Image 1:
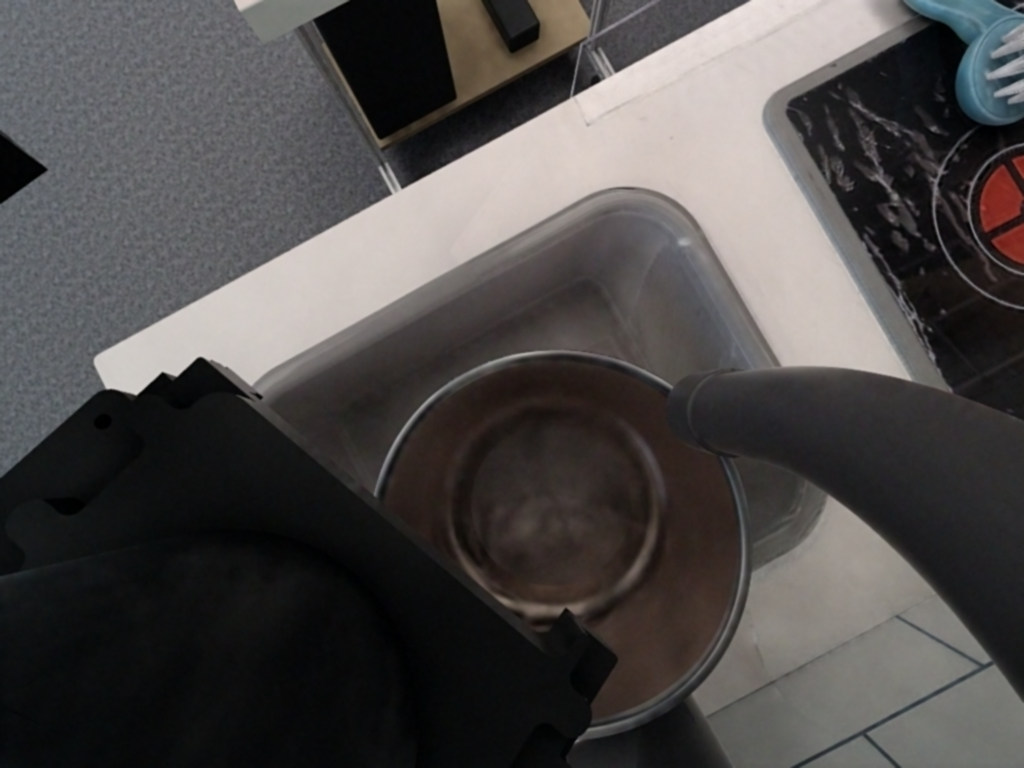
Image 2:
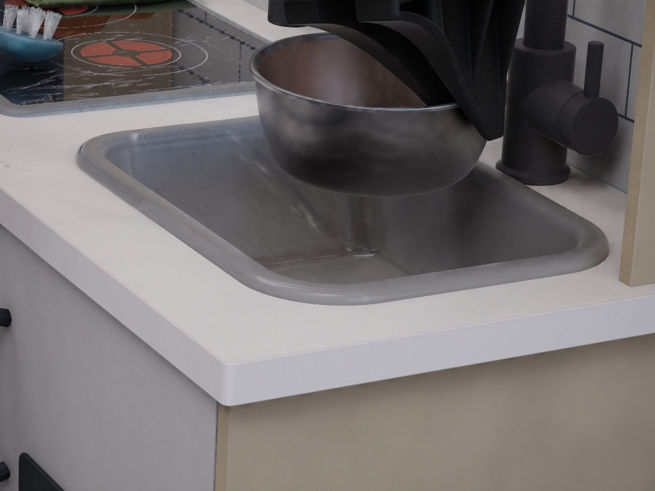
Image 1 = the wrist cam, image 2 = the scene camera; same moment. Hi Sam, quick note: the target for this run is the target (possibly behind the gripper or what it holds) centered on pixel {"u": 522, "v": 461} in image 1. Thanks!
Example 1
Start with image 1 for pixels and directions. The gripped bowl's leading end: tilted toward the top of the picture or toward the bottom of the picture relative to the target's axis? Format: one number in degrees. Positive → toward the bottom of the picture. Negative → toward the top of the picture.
1
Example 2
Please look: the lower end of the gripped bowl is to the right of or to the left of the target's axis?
Right
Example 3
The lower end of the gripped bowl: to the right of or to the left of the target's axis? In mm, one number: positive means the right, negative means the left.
11.7
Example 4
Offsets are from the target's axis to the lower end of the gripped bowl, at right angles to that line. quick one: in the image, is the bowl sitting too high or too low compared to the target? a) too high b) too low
b
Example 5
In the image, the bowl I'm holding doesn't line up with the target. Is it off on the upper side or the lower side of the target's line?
lower
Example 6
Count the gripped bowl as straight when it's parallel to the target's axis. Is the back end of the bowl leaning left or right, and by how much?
Left, 2°
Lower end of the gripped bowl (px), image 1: (549, 504)
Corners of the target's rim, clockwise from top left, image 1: (220, 417), (653, 184), (836, 507), (386, 747)
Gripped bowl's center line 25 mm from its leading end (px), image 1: (552, 520)
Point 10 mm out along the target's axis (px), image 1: (522, 464)
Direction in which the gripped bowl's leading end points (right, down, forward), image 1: [0.05, 0.05, 1.00]
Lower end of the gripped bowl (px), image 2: (373, 168)
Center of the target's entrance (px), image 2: (336, 189)
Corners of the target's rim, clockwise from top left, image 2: (79, 140), (367, 108), (619, 243), (297, 291)
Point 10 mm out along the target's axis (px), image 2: (337, 169)
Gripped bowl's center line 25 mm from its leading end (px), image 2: (375, 117)
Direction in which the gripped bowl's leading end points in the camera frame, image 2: [-0.04, 0.93, 0.36]
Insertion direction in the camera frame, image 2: [-0.05, 0.94, 0.34]
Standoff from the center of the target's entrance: 7.6 mm
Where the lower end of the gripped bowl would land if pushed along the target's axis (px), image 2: (372, 183)
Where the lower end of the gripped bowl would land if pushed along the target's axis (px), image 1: (548, 500)
